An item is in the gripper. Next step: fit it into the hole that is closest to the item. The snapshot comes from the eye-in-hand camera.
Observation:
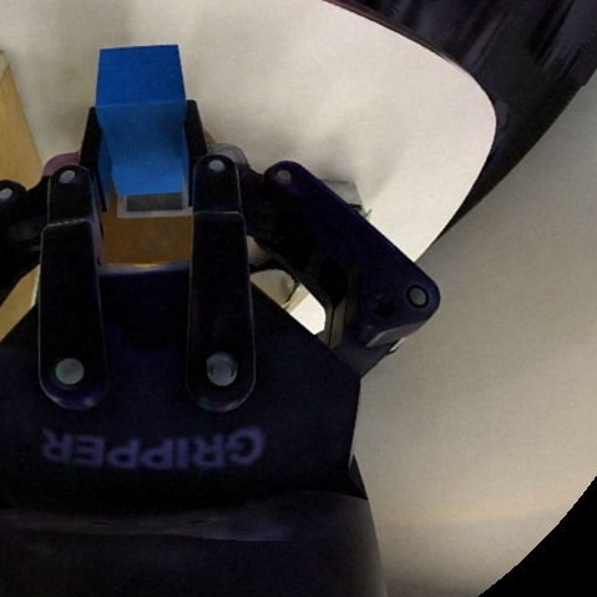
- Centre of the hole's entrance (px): (153, 182)
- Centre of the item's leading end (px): (148, 166)
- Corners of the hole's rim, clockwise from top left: (123, 157), (181, 155), (185, 209), (123, 212)
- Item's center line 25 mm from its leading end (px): (145, 134)
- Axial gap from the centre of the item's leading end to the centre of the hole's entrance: 18.4 mm
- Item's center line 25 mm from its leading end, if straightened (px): (146, 137)
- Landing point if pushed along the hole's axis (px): (149, 183)
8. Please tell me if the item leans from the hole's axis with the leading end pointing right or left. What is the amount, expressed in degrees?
1° right
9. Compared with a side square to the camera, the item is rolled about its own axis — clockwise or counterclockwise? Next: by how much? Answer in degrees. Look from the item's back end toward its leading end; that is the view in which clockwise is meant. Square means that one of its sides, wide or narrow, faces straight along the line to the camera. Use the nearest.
2° clockwise
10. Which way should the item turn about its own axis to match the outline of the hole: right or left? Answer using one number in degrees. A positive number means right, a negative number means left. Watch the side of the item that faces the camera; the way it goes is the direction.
-1
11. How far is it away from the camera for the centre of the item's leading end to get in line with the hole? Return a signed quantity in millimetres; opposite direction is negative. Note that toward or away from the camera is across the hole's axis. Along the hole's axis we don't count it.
0.4
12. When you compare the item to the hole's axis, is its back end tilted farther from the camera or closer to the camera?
Farther
